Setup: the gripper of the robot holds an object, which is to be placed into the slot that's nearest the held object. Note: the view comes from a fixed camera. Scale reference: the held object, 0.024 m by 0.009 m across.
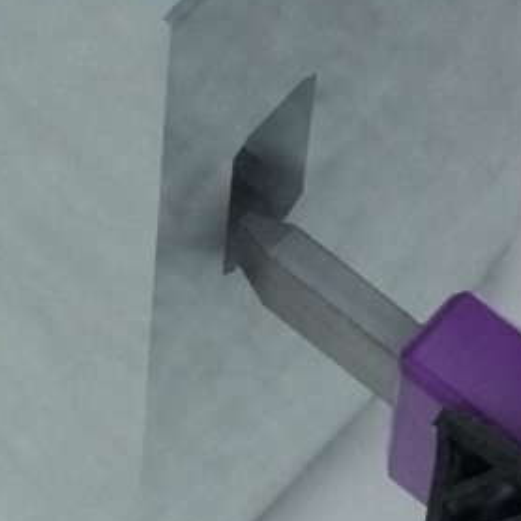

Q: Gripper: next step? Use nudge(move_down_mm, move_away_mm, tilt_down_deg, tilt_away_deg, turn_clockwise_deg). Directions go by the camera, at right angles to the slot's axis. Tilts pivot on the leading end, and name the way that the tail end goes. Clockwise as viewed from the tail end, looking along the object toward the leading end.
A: nudge(-4.9, -1.5, 0, 0, 1)

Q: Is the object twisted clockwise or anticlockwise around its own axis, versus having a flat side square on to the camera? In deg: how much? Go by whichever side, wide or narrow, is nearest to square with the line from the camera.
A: 19.1° clockwise
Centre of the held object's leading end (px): [240, 234]
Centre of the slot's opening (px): [268, 176]
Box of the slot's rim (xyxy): [221, 64, 318, 284]
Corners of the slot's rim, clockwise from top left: [318, 64], [301, 200], [221, 284], [233, 151]
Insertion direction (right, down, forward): [-0.73, -0.60, 0.33]
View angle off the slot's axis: 75.9°
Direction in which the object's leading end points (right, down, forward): [-0.73, -0.60, 0.33]
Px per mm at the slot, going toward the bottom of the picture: 12.9
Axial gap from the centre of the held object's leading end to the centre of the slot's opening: 0.7 mm
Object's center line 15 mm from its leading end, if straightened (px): [388, 351]
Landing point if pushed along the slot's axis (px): [233, 229]
